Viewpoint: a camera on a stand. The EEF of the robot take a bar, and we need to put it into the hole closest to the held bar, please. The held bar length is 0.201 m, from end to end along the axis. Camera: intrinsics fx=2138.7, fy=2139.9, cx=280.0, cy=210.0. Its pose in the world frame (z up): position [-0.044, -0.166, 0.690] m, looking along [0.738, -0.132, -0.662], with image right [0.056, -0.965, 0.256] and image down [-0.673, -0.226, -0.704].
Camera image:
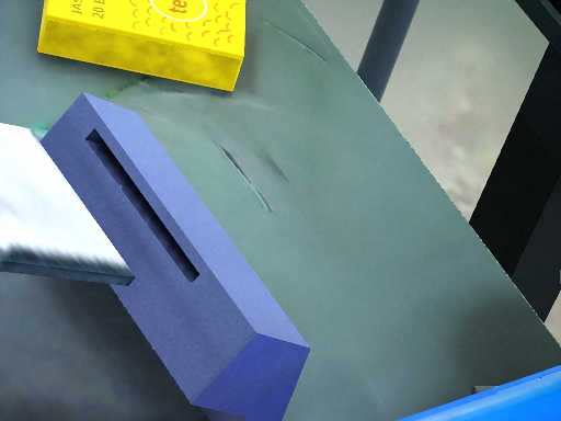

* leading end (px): x=77, y=206
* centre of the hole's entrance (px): x=140, y=204
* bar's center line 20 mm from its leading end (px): x=38, y=200
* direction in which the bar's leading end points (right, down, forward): [0.61, 0.11, 0.78]
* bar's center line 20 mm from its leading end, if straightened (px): x=41, y=194
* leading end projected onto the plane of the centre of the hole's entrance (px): x=111, y=217
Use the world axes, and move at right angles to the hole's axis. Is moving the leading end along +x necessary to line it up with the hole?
no
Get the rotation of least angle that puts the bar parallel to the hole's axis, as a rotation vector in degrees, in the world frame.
[5, 4, -1]
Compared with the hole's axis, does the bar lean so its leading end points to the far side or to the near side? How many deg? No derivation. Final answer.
2° to the near side
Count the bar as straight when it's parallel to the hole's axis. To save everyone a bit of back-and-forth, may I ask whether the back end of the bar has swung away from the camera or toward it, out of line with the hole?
Away
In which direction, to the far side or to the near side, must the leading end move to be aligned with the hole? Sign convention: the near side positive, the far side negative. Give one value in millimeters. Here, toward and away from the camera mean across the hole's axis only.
11.5
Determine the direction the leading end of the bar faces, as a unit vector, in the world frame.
[0.54, -0.72, -0.43]
